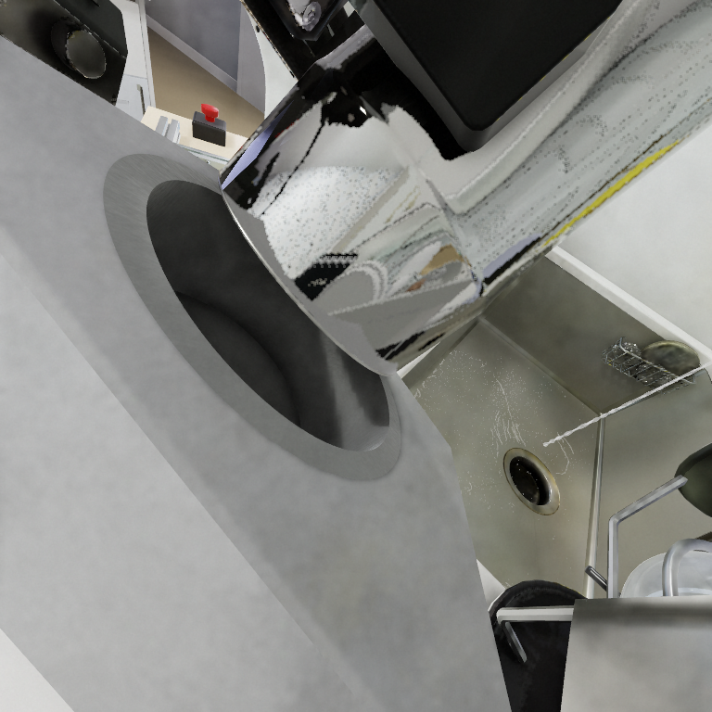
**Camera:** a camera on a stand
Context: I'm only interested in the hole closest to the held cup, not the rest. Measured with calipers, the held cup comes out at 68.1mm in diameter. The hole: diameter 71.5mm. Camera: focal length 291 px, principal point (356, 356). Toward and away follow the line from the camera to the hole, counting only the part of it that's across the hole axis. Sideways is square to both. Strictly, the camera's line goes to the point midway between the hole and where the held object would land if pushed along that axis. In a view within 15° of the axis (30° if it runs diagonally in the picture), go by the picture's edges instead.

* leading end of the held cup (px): (323, 278)
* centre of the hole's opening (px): (304, 313)
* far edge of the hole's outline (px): (328, 290)
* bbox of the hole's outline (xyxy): [147, 180, 389, 451]
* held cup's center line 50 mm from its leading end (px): (478, 143)
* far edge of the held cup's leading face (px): (338, 268)
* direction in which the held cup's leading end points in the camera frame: [-0.77, 0.57, 0.28]
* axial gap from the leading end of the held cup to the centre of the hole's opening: 6 mm
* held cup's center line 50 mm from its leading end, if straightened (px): (480, 147)
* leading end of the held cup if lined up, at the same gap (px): (322, 299)
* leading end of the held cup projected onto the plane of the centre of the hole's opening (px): (308, 290)
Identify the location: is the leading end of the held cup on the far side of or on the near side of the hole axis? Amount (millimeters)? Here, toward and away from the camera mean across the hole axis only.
far side, 16 mm
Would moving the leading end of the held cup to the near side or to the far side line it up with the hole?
near side
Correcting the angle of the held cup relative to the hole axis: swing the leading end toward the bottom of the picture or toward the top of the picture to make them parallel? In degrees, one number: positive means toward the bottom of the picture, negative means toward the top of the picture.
-1
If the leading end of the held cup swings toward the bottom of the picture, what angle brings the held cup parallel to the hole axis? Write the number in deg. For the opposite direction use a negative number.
-1
